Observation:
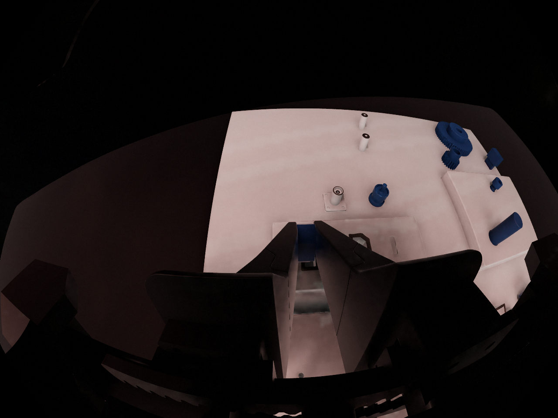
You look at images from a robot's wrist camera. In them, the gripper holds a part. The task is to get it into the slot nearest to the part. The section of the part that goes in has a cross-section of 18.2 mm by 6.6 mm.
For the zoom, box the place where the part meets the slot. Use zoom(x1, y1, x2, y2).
zoom(260, 190, 360, 290)
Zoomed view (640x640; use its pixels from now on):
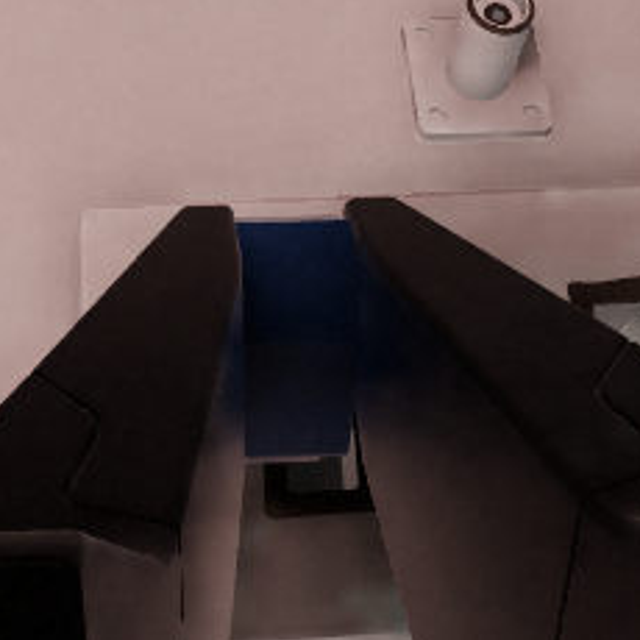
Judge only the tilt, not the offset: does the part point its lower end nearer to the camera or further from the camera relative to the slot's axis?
Further
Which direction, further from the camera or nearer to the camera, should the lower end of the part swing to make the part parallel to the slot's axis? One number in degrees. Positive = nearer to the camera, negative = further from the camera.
7
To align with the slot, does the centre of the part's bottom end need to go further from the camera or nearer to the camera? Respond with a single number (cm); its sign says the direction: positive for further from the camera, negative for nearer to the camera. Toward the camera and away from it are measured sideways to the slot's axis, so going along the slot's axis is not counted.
0.37
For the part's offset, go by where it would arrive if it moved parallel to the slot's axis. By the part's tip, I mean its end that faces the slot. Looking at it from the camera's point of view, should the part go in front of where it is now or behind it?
behind
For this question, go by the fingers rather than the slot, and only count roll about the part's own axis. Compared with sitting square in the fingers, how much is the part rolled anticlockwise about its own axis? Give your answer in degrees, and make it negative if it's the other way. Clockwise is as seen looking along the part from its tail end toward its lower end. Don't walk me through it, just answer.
-1
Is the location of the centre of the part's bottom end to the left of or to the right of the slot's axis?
Left
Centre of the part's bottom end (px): [279, 366]
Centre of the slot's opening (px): [316, 402]
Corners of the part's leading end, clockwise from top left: [240, 274], [309, 272], [319, 461], [246, 463]
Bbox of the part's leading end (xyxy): [240, 272, 319, 463]
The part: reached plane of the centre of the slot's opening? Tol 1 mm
No
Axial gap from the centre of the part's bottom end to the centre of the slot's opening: 1.69 cm
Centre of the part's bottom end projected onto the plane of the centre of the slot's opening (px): [266, 423]
